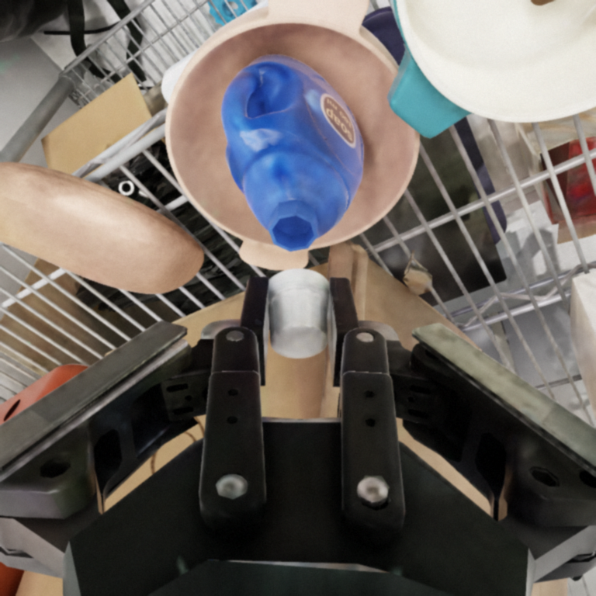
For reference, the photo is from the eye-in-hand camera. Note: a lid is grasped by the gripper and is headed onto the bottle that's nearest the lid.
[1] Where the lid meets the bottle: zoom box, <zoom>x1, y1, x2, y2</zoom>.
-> <zoom>170, 180, 400, 410</zoom>
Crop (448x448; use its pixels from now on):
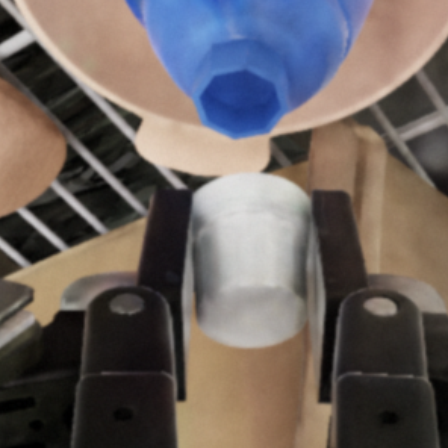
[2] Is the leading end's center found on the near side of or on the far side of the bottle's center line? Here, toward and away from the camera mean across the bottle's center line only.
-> Far side
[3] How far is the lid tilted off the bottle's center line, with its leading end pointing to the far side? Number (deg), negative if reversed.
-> -4.7
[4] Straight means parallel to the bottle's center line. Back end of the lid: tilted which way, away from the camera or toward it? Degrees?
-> Away from the camera, 4.7°
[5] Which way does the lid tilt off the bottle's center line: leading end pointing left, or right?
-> Left
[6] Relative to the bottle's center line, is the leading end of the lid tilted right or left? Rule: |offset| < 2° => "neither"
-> Left
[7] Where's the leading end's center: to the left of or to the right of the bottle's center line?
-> Right
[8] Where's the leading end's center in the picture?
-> x=247, y=215
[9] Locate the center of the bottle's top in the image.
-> x=240, y=102
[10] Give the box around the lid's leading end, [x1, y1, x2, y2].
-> [182, 171, 313, 255]
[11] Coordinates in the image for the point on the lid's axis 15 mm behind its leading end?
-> x=250, y=280
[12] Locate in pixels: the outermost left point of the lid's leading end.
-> x=181, y=215
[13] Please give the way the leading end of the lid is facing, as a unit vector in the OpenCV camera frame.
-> [-0.04, -0.78, 0.63]
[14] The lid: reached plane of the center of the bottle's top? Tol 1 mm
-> No
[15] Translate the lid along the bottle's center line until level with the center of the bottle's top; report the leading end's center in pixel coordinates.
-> x=253, y=119
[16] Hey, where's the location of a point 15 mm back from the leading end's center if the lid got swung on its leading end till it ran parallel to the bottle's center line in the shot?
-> x=244, y=276
